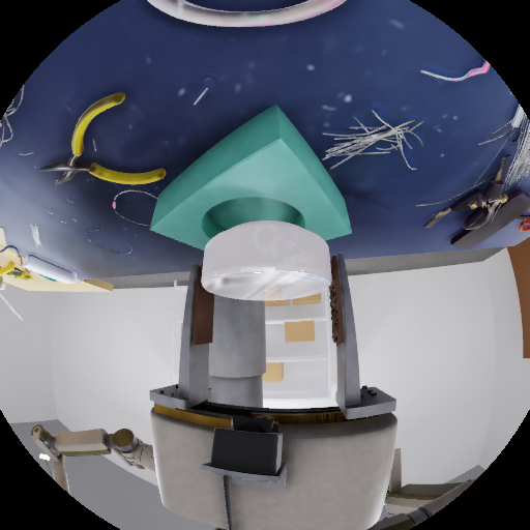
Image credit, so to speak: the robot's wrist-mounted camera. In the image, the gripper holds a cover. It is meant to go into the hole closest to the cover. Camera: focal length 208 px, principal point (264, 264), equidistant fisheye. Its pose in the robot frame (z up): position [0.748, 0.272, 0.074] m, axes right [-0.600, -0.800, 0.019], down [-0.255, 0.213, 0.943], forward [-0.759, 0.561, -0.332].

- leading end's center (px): (266, 245)
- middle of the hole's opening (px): (253, 228)
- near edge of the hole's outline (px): (251, 196)
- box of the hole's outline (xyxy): [201, 196, 305, 249]
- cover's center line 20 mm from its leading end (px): (267, 274)
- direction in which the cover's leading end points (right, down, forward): [0.00, -0.94, 0.34]
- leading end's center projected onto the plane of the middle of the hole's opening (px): (266, 216)
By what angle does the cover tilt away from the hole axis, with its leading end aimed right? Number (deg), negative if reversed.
+1
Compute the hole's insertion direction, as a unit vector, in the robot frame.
[0.00, 0.00, -1.00]
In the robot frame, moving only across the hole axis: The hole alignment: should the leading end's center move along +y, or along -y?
+y
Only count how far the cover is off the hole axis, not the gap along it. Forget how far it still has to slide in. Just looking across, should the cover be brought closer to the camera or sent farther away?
farther away
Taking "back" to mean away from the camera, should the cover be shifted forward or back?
back
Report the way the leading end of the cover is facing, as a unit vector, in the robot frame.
[-0.02, -0.01, -1.00]
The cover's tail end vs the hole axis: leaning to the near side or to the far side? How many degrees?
1° to the near side
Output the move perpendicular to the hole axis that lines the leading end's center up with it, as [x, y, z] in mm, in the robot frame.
[-7.7, 18.0, 0.0]
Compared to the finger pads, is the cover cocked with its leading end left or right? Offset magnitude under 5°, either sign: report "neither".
neither
